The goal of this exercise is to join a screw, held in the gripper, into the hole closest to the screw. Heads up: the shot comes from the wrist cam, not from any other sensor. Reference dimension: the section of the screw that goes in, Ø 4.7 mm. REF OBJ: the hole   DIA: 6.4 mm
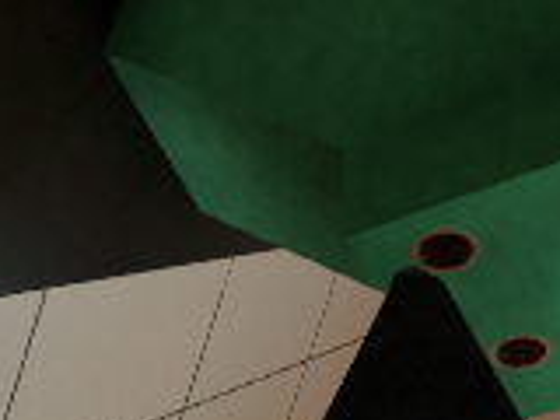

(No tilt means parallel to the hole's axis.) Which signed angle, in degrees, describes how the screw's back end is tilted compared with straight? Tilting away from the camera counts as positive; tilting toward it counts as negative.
-19°

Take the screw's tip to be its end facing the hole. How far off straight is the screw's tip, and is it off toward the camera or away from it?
19°, away from the camera

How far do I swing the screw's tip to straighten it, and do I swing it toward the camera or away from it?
19°, toward the camera

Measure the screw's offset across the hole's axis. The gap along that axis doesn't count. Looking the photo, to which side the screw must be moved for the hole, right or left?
Right

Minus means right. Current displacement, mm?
3.9 mm

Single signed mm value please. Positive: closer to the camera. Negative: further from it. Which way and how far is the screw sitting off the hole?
-1.9

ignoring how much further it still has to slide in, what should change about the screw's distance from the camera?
make it closer
